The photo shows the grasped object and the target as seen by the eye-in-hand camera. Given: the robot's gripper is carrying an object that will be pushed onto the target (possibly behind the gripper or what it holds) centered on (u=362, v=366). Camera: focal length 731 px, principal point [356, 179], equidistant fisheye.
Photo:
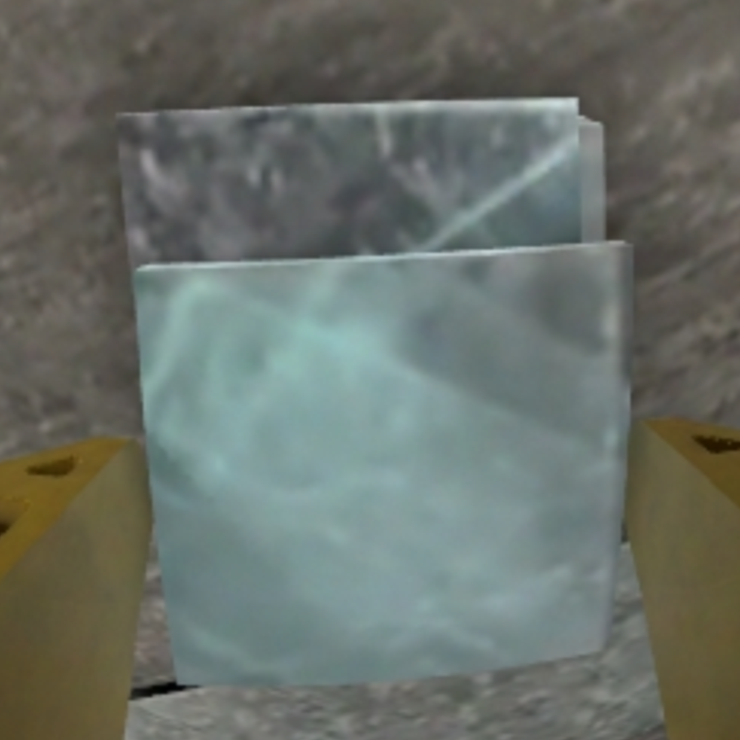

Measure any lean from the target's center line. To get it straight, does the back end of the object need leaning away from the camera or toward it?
Away from the camera
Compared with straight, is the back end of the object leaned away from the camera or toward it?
Toward the camera
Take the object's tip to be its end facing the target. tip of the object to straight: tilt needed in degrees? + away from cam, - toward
-10°
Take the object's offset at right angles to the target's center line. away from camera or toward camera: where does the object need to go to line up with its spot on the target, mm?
toward camera, 15.0 mm
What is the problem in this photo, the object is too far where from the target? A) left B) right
B
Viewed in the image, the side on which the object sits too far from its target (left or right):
Right
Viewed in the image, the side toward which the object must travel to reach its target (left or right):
Left
